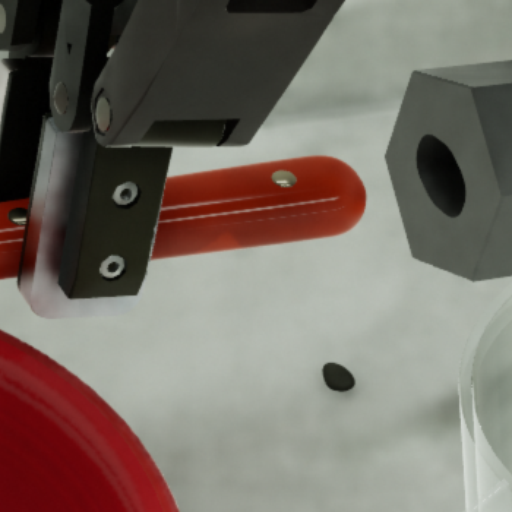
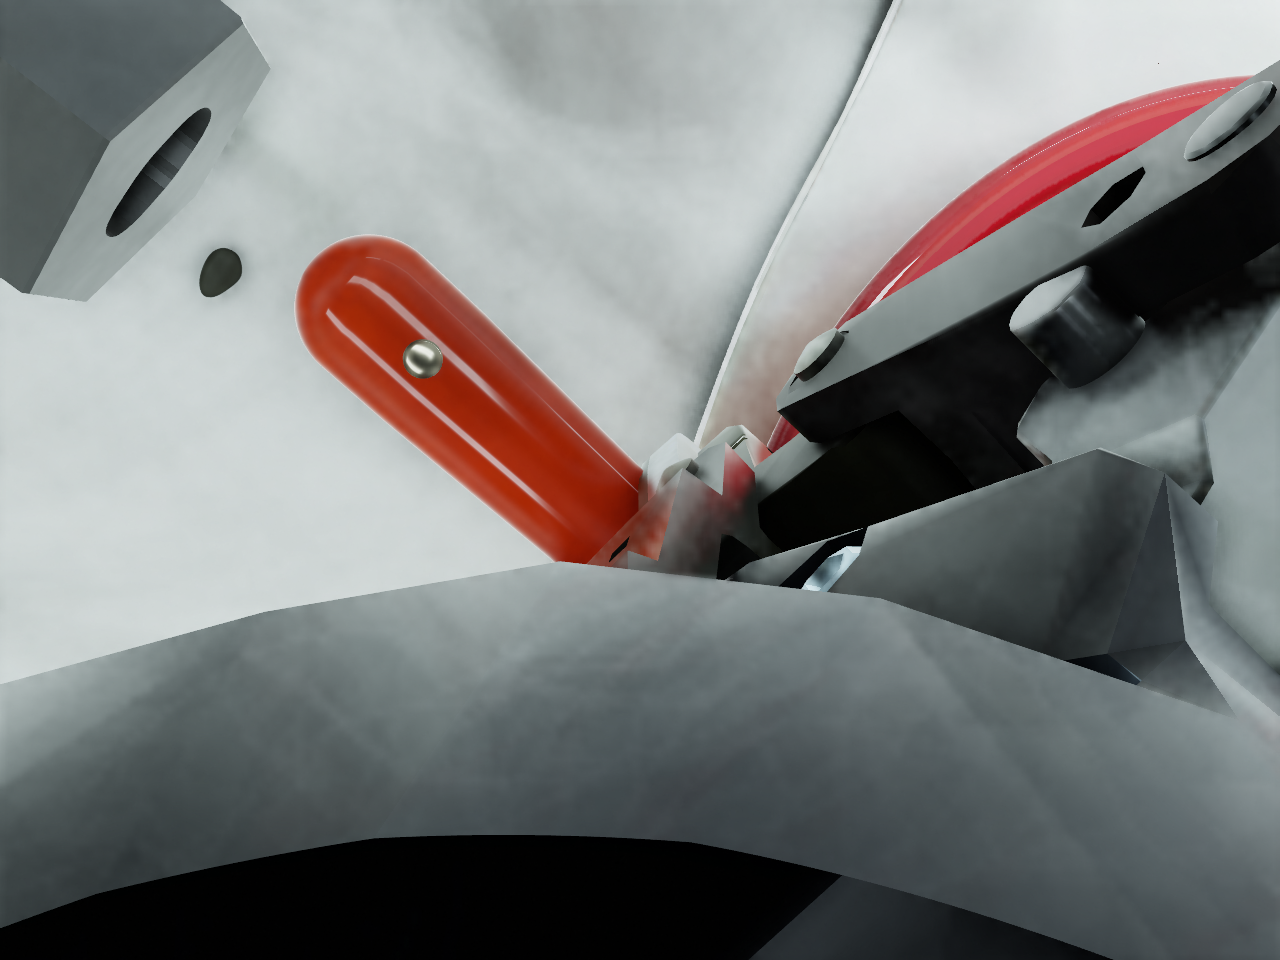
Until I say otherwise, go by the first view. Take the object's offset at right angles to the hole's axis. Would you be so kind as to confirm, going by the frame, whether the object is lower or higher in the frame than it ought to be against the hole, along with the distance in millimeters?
Lower, 0.8 mm

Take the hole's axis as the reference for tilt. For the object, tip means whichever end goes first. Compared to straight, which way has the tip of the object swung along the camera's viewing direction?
Toward the camera

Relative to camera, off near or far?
Near

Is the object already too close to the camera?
Yes
